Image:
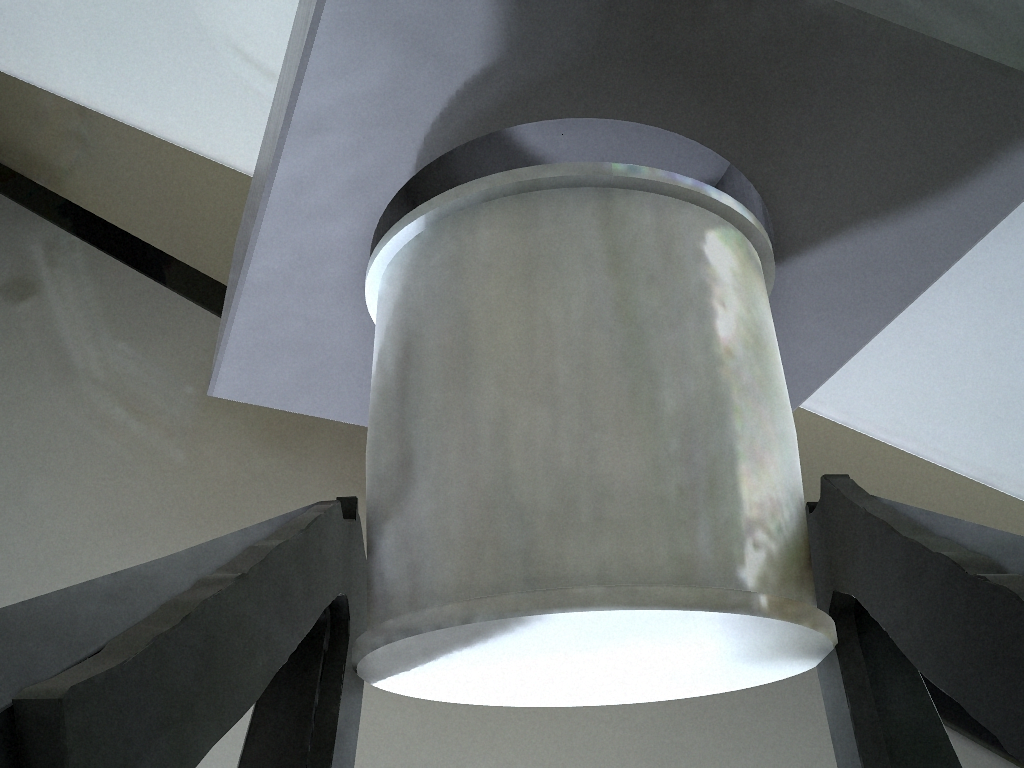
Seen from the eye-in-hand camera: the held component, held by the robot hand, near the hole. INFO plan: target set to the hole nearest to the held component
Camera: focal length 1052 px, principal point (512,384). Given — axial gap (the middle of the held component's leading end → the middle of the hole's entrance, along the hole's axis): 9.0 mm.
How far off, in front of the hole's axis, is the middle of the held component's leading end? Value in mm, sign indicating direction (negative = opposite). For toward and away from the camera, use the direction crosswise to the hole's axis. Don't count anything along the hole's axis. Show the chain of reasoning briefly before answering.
Leading end at (568,285), hole at (570,274)
Gap along the axis ≈ 9.0 mm
Pushed straight in, it lands at (565,230)
Its miss has a component of 44.0 px toward the viewer
Scale that way ≈ 5.24 px/mm
Offset = 44.0 / 5.24 = 8.4 mm
Answer: 8.4
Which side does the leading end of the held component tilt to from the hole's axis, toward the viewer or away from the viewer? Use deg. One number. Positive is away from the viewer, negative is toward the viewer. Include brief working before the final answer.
Leading end at (568,285)
30 mm back along its center line: (582,522)
If it were straight, that would be at (580,504)
The difference has a component of 21.5 px away from the viewer
At about 4.46 px/mm, that's 21.5 / 4.46 = 4.8 mm
Its tail end leans asin(4.8 / 30) = 9° that way, so its leading end points toward the viewer
Answer: -9
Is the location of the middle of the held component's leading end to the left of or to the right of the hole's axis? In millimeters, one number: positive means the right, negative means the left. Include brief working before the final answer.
Leading end at (568,285), hole at (570,274)
Gap along the axis ≈ 9.0 mm
Pushed straight in, it lands at (565,230)
Its miss has a component of 3.2 px to the left
Scale that way ≈ 7.76 px/mm
Offset = 3.2 / 7.76 = 0.4 mm
Answer: -0.4
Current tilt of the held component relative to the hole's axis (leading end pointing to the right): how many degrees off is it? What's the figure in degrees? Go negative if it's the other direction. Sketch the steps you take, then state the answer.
Leading end at (568,285)
30 mm back along its center line: (582,522)
If it were straight, that would be at (580,504)
The difference has a component of 1.3 px to the right
At about 9.41 px/mm, that's 1.3 / 9.41 = 0.1 mm
Its tail end leans asin(0.1 / 30) = 0° that way
Answer: 0
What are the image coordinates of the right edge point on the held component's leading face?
(771,271)
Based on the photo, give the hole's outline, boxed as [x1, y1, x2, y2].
[369, 118, 774, 389]
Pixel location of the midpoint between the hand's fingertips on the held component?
(583,540)
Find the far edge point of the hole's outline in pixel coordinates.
(577,388)
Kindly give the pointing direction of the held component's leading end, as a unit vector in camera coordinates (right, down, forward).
[-0.03, -0.90, 0.44]
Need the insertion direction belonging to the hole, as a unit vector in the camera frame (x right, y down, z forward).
[-0.01, -0.82, 0.58]
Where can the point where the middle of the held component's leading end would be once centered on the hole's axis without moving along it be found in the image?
(574,328)
